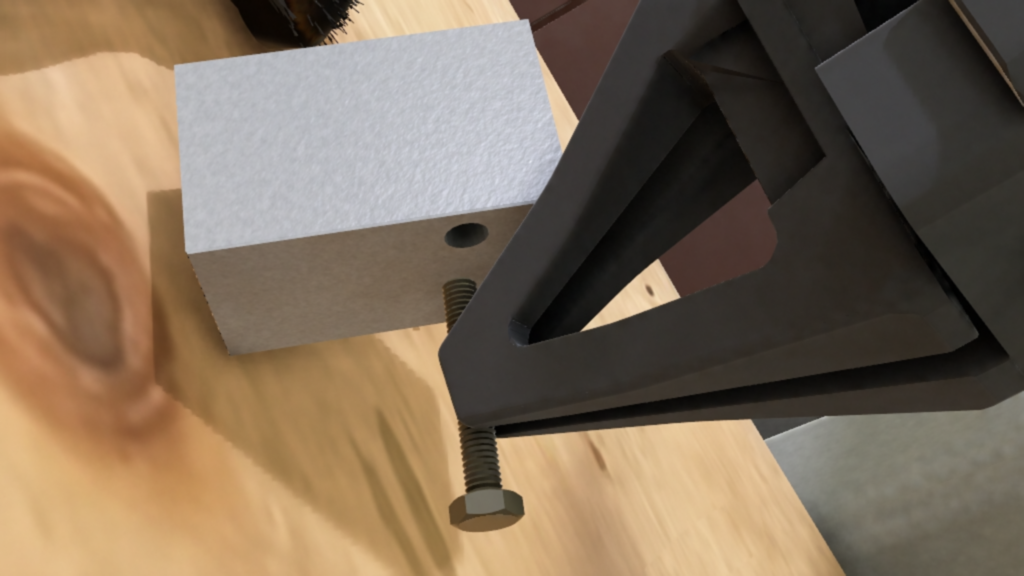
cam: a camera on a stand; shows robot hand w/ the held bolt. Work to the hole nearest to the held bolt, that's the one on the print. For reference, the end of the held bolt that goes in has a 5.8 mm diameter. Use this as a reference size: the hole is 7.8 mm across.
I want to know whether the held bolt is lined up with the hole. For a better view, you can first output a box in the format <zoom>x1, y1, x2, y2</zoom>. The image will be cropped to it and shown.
<zoom>370, 220, 520, 370</zoom>
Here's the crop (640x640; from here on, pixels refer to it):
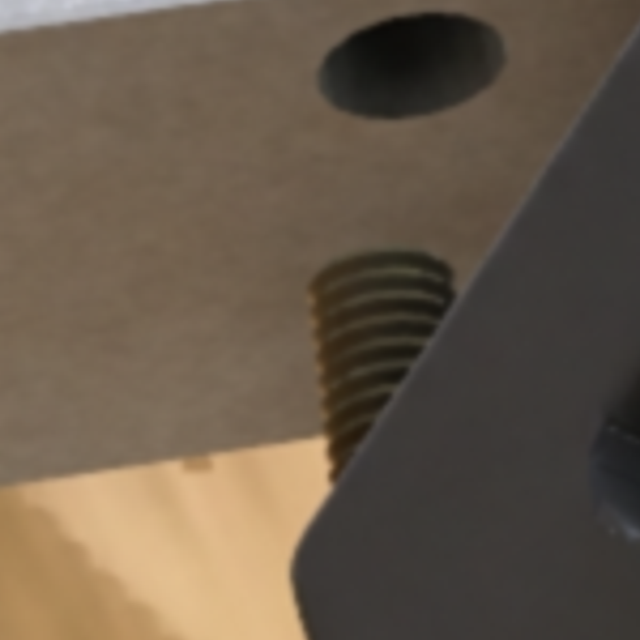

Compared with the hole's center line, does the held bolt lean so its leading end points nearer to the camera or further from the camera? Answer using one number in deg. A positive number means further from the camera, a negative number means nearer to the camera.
-3

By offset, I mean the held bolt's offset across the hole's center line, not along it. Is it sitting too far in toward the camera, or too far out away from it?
Too far in toward the camera

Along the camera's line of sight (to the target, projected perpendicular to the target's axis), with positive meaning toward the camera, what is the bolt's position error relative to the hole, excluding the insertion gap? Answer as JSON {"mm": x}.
{"mm": 4}

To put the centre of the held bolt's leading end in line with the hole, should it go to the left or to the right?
right

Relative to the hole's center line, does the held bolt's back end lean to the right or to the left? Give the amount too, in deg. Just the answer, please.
left, 3°

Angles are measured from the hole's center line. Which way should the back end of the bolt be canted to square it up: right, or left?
It should be canted right.

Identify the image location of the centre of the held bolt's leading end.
(380, 274)

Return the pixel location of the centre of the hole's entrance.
(412, 66)

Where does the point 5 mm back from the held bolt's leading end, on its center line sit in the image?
(393, 388)

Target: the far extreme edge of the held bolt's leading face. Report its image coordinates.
(387, 307)

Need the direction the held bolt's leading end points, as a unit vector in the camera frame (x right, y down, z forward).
[-0.13, -0.89, 0.44]

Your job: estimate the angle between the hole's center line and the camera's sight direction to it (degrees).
58°

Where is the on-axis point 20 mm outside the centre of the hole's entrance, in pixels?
(497, 493)

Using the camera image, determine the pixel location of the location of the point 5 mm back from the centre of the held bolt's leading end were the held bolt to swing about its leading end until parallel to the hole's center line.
(401, 384)

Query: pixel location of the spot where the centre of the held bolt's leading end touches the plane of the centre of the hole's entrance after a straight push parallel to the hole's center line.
(333, 27)
